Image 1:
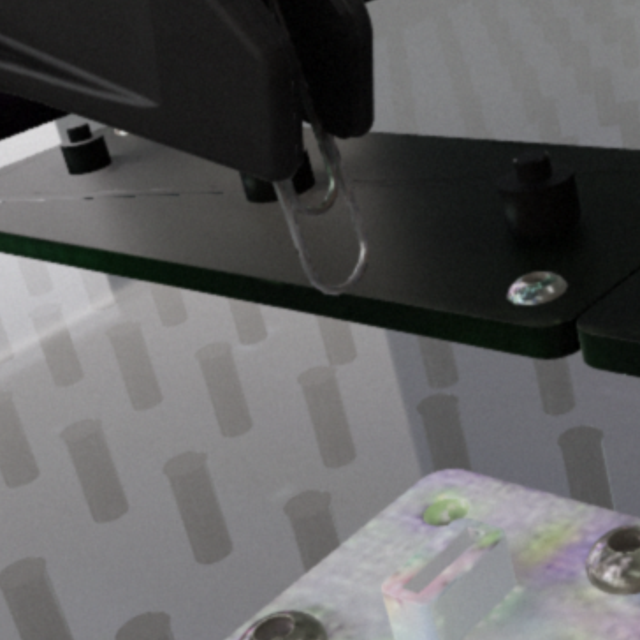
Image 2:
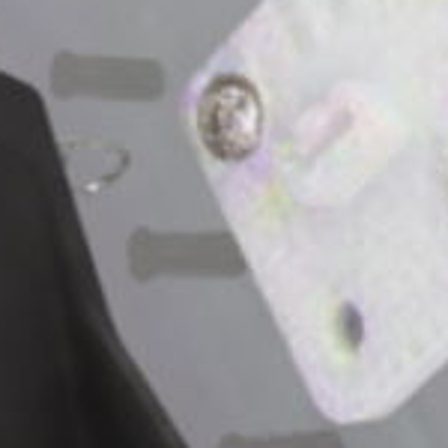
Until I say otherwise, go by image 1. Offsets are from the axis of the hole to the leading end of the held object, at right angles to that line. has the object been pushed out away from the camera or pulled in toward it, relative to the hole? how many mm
pushed out away from the camera, 3.1 mm
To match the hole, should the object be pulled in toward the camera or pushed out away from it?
Pulled in
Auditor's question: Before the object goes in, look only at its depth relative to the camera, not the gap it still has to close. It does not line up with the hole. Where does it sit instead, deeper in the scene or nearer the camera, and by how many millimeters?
Deeper in the scene, 3.1 mm
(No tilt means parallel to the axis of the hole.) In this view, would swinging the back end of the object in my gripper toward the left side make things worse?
Yes
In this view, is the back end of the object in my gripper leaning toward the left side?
Yes
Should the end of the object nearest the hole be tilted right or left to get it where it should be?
left
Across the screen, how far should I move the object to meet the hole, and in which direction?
2.4 mm to the right
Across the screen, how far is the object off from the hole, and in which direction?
2.4 mm to the left
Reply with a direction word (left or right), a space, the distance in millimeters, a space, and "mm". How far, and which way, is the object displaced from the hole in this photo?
left 2.4 mm
